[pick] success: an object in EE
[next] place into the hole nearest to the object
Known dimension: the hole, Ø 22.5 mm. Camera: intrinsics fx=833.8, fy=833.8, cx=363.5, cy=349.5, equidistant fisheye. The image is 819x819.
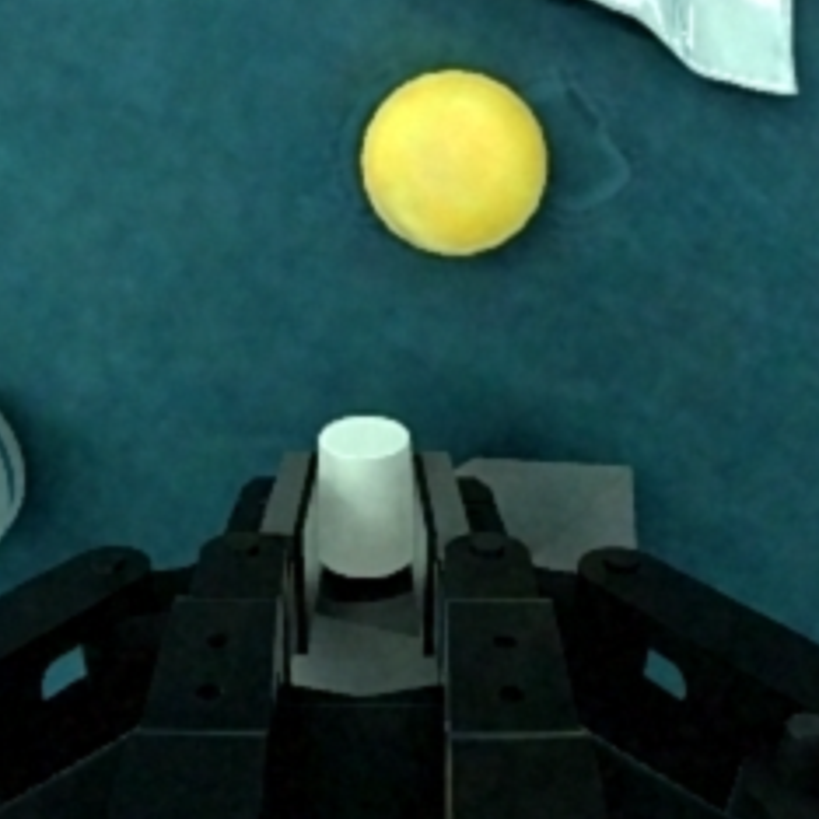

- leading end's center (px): [366, 548]
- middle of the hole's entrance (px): [372, 576]
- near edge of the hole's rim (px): [376, 601]
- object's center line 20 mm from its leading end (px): [364, 457]
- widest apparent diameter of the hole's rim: 117 px
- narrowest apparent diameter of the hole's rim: 48 px
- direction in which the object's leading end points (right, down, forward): [0.01, 0.92, 0.38]
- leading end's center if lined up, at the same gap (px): [367, 547]
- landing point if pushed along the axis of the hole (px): [370, 576]
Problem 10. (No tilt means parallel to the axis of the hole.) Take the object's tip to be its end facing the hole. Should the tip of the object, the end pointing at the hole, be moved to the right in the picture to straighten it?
Yes
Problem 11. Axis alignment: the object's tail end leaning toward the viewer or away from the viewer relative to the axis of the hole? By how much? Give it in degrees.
toward, 14°
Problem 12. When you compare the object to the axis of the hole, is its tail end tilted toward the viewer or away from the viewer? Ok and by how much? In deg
toward, 14°
